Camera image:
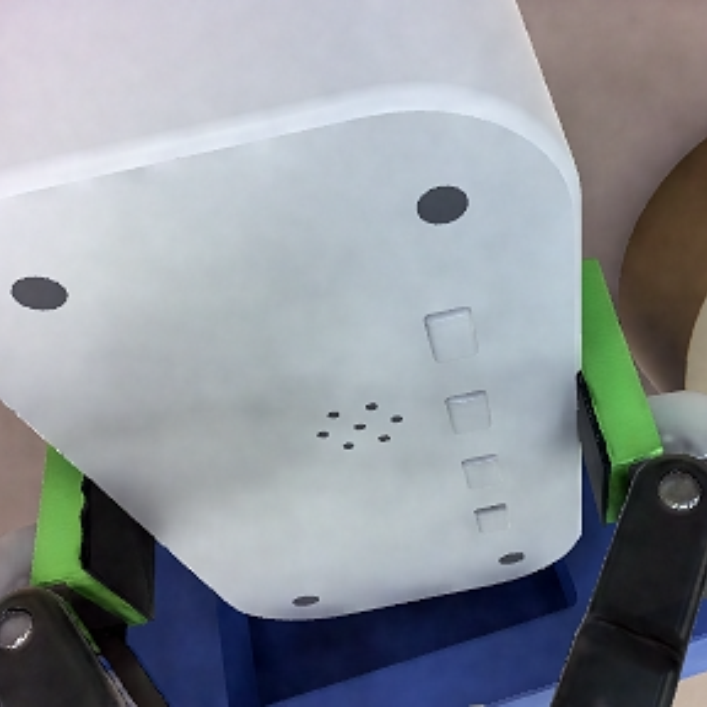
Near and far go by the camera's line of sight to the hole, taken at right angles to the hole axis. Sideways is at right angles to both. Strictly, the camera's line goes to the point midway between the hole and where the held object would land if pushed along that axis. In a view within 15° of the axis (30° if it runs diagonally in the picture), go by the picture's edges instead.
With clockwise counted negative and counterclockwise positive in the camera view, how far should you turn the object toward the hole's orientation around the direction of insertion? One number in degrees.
+7°

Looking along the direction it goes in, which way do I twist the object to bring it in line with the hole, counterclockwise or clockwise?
Twist it 7° counterclockwise.

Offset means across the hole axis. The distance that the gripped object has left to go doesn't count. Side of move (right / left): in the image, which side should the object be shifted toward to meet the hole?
Left

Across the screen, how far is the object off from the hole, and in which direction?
9.8 mm to the right

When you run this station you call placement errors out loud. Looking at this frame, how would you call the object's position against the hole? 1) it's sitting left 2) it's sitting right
2

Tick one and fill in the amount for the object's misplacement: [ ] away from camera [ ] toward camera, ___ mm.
Away from camera, 5.8 mm

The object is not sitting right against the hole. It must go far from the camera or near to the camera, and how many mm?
Near to the camera, by 5.8 mm.
